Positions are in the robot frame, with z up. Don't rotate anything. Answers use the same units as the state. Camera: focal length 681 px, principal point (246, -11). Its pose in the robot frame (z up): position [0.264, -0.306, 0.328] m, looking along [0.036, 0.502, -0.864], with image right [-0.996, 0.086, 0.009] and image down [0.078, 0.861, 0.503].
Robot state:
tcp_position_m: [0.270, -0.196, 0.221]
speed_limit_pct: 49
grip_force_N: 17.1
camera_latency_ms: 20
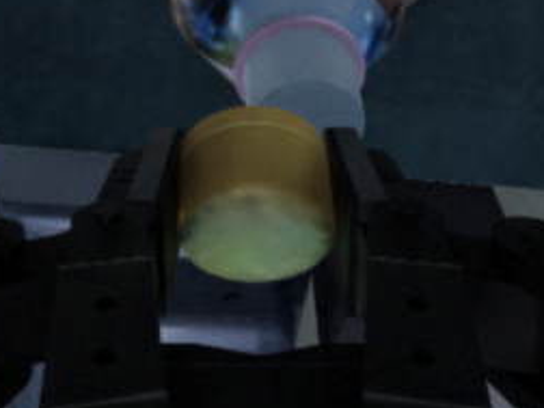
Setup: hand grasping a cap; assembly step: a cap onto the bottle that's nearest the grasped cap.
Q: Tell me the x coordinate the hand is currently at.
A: 0.270
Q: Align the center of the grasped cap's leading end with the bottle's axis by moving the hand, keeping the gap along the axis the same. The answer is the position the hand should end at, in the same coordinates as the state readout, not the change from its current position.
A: [0.257, -0.196, 0.221]
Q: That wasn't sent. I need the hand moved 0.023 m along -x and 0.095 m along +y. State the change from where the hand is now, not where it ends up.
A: [-0.023, 0.095, 0.000]
